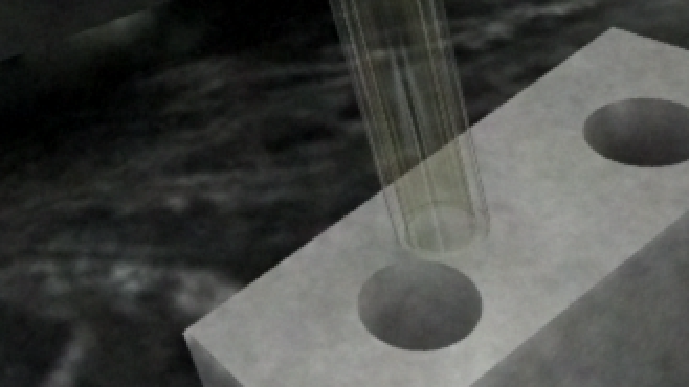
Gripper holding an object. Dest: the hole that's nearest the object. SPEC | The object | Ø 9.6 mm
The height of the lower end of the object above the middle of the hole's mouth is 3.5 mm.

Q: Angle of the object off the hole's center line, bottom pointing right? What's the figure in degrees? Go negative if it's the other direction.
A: 5.2

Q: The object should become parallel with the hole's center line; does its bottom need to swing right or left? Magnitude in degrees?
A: left, 5.2°

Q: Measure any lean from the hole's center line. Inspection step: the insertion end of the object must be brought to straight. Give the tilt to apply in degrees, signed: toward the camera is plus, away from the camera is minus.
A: -5.2°

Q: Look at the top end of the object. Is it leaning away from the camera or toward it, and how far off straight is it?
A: Away from the camera, 5.2 degrees

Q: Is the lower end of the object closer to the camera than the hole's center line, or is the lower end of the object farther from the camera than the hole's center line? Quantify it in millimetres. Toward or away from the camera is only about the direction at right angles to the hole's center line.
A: farther, 7.1 mm
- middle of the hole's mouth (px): (418, 303)
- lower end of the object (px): (442, 229)
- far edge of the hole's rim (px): (413, 260)
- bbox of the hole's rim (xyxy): [356, 260, 482, 351]
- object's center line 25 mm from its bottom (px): (393, 32)
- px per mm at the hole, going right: 10.1
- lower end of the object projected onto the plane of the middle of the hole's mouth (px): (444, 252)
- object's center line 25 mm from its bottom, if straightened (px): (420, 40)
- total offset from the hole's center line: 7.8 mm
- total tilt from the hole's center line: 7.3°
